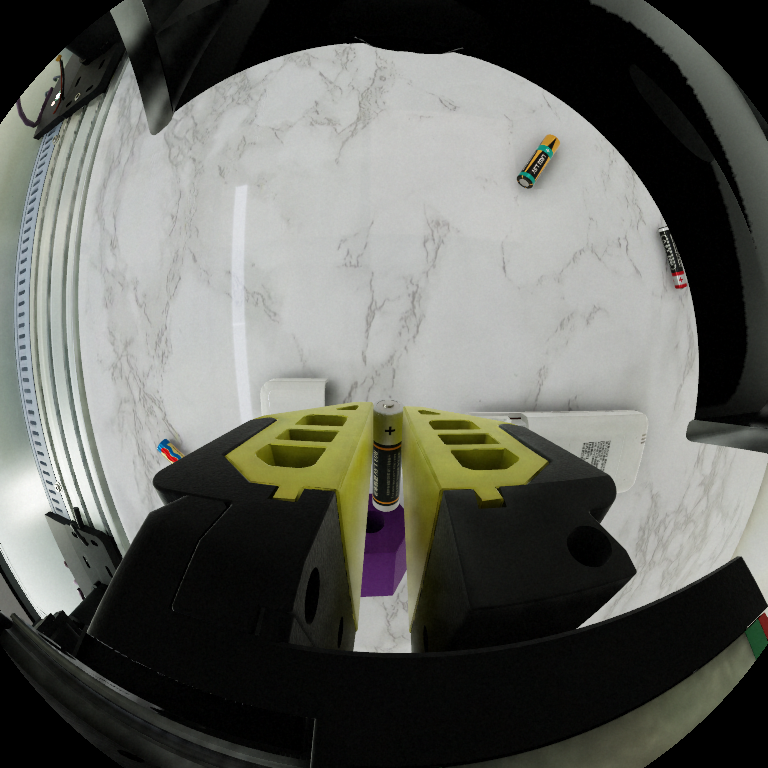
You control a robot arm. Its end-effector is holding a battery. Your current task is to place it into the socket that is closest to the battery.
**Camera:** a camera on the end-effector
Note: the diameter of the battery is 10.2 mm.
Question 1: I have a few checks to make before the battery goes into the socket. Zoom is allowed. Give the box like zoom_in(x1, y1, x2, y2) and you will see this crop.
zoom_in(340, 420, 480, 560)
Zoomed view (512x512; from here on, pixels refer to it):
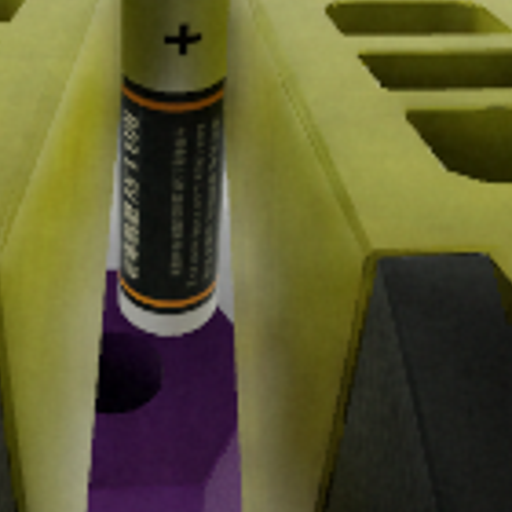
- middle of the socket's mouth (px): [113, 371]
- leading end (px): [167, 303]
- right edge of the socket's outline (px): [164, 371]
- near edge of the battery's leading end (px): [169, 339]
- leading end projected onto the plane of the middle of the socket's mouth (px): [166, 366]
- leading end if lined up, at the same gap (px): [109, 308]

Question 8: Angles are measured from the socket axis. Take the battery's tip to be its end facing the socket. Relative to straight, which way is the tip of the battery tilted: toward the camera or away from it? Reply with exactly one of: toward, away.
toward

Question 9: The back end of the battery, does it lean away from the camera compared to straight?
Yes

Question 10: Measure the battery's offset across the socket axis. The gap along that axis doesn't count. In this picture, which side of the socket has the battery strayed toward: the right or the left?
It has strayed toward the right.

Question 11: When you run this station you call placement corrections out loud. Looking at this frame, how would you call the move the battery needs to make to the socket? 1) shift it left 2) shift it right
1
